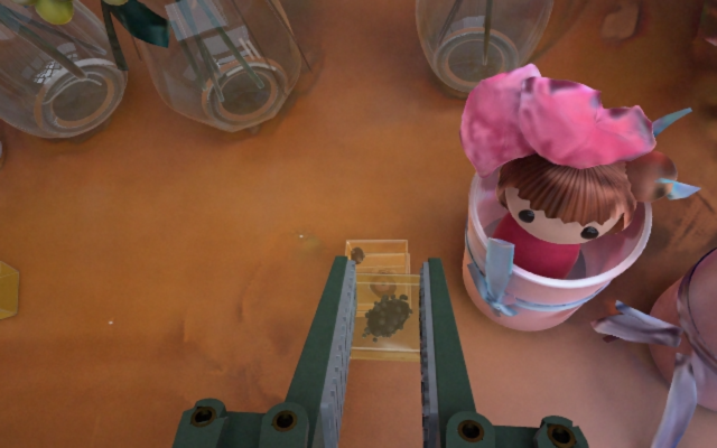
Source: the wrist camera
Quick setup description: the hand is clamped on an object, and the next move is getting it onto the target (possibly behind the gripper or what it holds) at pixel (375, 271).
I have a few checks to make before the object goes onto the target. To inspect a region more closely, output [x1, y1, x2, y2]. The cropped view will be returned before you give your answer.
[250, 68, 630, 448]
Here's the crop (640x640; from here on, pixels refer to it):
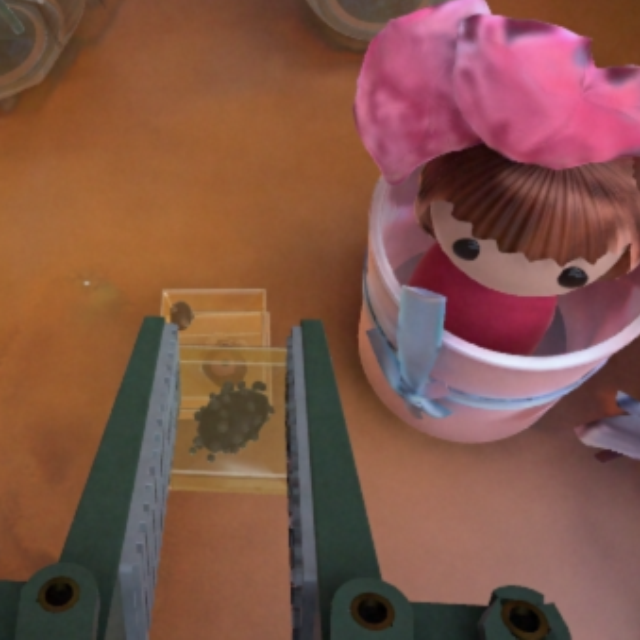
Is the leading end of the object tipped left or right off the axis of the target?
Left
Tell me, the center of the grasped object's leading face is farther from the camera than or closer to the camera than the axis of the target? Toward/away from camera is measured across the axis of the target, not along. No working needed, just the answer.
Closer
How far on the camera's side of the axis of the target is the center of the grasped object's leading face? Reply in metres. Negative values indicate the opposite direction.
0.0275
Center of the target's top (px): (211, 342)
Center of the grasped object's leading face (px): (232, 425)
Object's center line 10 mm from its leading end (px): (231, 415)
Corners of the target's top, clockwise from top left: (161, 288), (266, 287), (266, 400), (154, 399)
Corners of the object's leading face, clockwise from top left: (175, 360), (294, 364), (294, 495), (167, 490)
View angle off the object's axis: 14°
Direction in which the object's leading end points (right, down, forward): [0.08, 0.42, 0.90]
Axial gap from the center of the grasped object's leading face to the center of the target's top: 0.0175 m
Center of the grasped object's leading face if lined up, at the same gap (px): (204, 321)
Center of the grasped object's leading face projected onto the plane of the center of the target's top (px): (238, 439)
